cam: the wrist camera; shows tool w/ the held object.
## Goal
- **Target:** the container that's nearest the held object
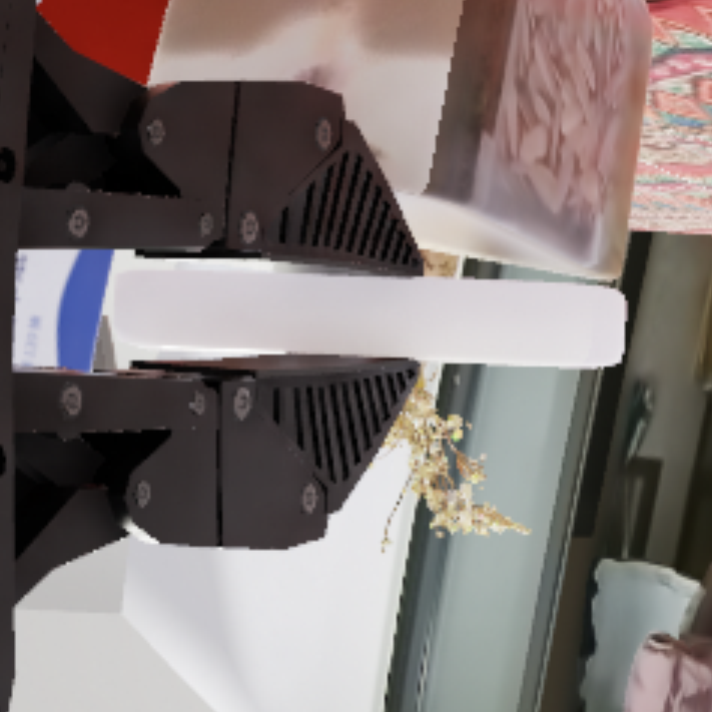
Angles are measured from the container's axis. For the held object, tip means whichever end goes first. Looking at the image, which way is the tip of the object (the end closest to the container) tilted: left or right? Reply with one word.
left

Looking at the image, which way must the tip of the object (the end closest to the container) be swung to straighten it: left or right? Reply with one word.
right

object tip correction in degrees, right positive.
10
